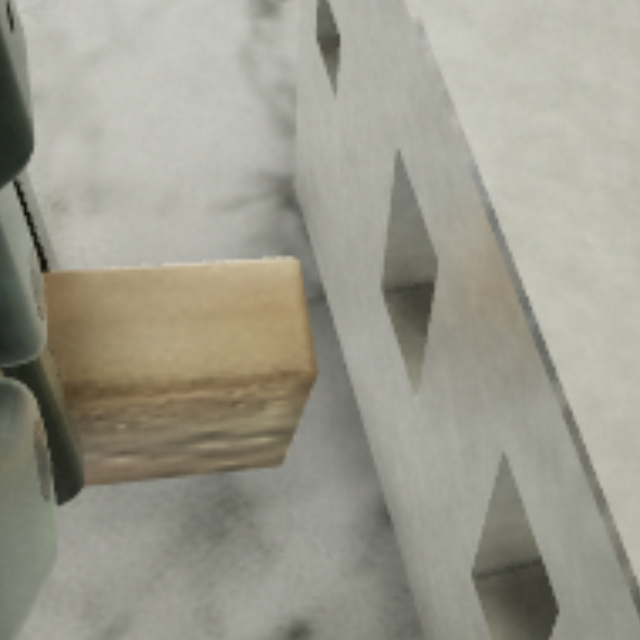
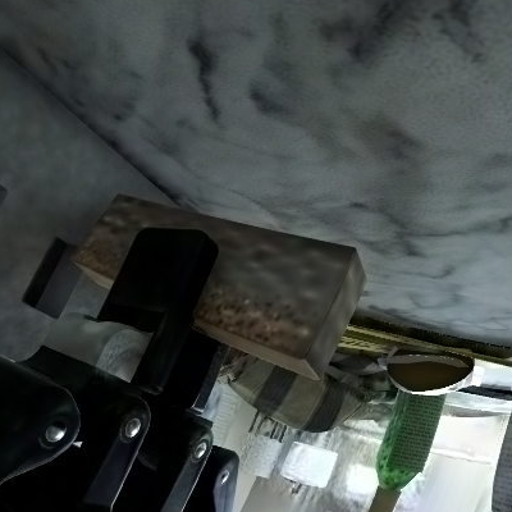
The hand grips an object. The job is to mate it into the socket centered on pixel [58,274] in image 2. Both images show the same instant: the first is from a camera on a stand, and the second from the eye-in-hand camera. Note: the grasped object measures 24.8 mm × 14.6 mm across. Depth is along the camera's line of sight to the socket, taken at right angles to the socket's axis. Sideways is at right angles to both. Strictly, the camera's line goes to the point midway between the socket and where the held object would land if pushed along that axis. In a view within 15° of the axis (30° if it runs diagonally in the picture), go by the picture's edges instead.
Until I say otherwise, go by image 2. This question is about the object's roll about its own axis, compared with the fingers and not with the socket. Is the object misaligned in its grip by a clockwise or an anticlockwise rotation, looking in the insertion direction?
Clockwise
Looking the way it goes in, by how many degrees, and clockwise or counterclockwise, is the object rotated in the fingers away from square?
It's rotated 4° clockwise away from square.
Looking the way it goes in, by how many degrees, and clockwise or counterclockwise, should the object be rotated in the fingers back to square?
It should be rotated 4° counterclockwise back to square.
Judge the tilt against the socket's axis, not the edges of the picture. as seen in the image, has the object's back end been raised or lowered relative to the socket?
it's been lowered.
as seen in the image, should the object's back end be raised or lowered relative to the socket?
it should be raised.
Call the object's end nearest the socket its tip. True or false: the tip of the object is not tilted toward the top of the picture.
False
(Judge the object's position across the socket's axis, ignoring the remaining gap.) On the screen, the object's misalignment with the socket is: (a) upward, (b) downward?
(a) upward
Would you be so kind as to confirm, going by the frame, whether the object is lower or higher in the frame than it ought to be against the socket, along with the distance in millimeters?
Higher, 15 mm
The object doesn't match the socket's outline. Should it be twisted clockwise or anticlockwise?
anticlockwise
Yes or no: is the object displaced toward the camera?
No
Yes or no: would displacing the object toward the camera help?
Yes
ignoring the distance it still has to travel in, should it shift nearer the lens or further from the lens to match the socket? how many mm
nearer the lens, 6 mm
